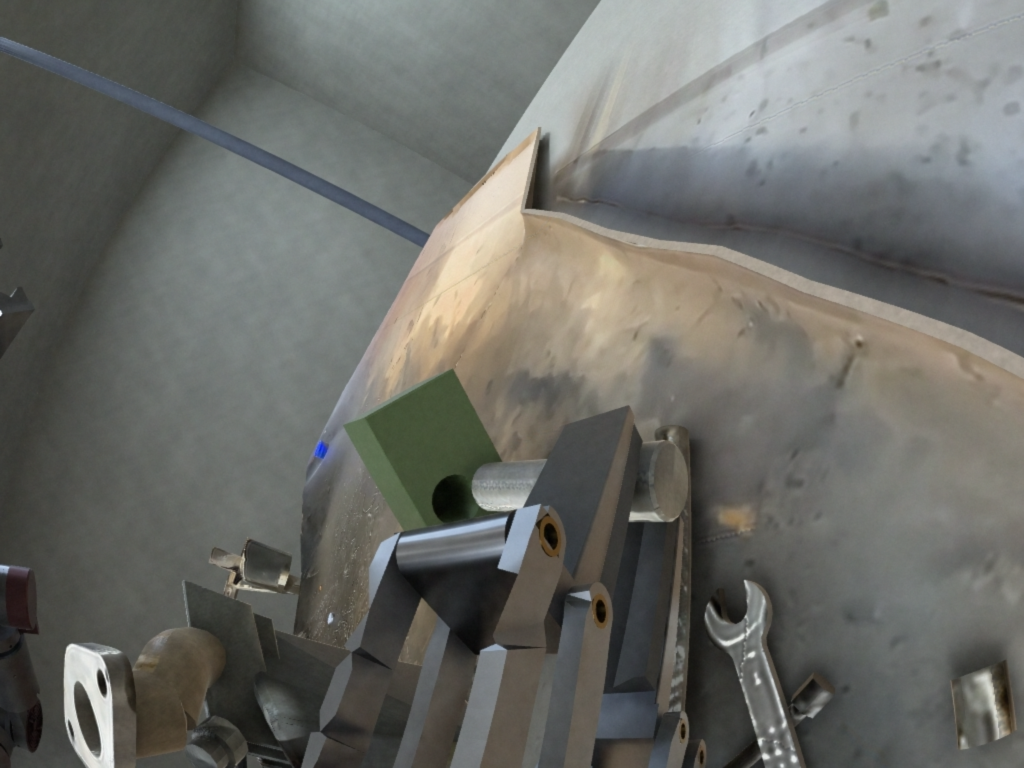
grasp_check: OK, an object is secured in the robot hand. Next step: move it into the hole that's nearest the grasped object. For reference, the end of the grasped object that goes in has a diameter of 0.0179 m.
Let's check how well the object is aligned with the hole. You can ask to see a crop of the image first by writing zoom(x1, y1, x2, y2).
zoom(400, 420, 570, 590)
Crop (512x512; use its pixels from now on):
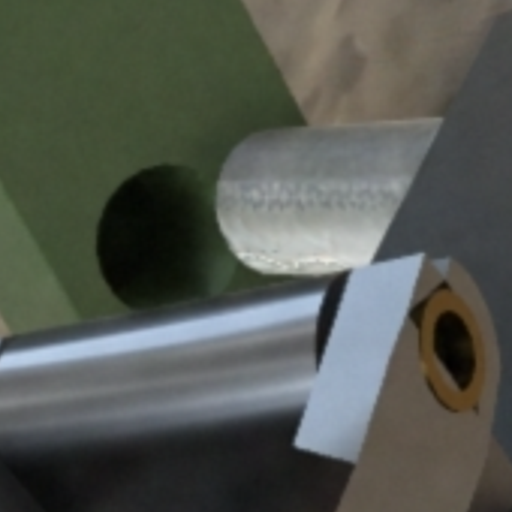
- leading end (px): [268, 201]
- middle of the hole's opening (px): [169, 242]
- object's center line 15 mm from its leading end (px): [354, 200]
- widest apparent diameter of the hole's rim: 156 px
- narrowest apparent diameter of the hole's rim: 143 px
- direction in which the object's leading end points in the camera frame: [-0.71, 0.15, 0.69]
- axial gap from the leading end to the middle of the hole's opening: 0.0037 m
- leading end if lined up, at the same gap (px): [181, 244]
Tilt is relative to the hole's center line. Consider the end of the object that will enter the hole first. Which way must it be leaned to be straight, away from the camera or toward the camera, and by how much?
Away from the camera, 15.6°
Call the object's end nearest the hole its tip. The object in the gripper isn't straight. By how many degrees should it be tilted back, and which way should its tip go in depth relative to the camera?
15.6°, tip away from the camera
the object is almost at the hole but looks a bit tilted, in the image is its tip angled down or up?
its tip is angled down.
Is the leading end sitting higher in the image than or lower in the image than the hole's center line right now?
higher
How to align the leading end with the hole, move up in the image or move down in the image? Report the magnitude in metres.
0.0066 m down
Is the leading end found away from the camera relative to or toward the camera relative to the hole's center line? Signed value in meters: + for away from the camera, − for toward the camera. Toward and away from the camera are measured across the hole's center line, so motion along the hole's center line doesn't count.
+0.0108
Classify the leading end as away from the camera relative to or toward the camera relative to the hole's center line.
away
